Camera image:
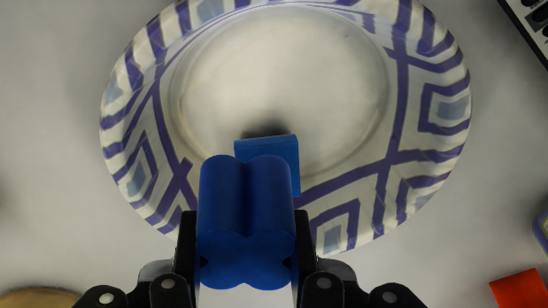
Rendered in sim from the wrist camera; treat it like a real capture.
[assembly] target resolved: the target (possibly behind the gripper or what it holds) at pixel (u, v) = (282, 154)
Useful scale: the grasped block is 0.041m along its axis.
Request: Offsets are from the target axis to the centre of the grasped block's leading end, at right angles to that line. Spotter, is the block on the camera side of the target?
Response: No
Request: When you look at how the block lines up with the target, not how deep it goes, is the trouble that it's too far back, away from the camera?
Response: Yes
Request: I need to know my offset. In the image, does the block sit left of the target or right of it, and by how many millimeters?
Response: Left of it, 17 mm
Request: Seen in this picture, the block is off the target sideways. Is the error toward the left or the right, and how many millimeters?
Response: Toward the left, 17 mm
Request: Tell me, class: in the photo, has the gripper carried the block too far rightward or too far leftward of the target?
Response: It has carried it too far leftward.
